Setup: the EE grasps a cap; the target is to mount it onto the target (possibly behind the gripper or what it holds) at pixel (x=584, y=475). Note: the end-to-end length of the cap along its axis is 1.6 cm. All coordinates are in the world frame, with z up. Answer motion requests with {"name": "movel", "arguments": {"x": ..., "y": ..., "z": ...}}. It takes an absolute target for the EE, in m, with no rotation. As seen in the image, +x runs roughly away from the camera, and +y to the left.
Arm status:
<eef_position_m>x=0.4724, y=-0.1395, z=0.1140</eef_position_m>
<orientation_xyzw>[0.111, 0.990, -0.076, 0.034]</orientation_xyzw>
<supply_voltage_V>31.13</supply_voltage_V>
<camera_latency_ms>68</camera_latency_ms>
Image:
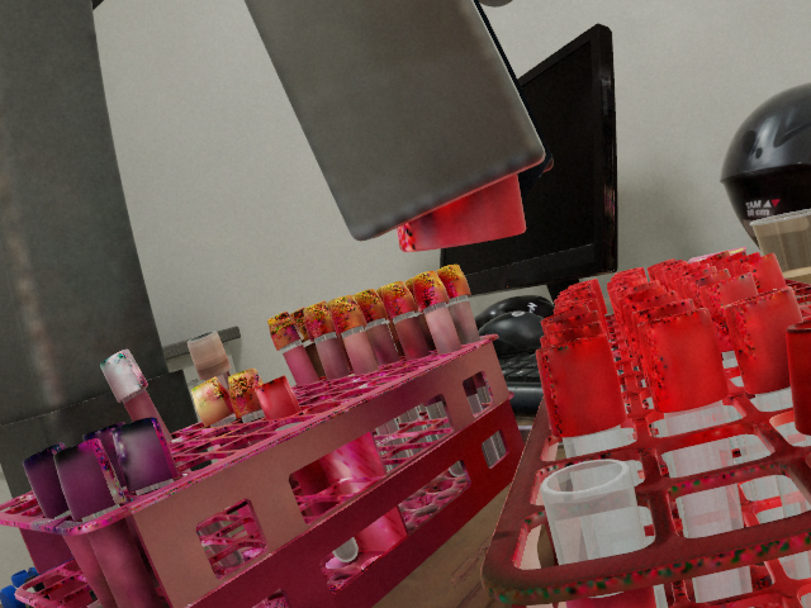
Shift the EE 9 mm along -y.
{"name": "movel", "arguments": {"x": 0.4724, "y": -0.1485, "z": 0.1140}}
